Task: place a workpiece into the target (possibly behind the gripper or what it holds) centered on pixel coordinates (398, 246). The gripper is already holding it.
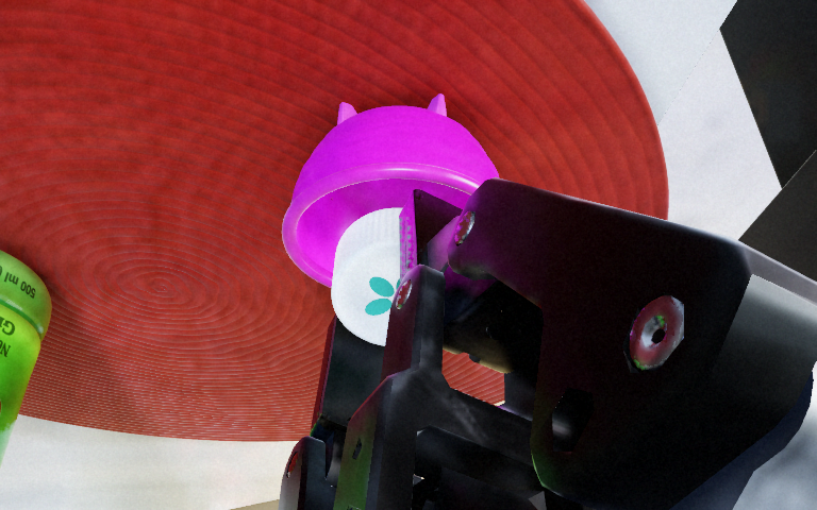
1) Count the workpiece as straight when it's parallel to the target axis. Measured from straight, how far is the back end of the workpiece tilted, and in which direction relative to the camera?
24°, toward the camera
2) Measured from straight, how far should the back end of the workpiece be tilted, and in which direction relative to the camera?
24°, away from the camera
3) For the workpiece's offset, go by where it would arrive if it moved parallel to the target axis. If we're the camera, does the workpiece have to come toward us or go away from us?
away from us
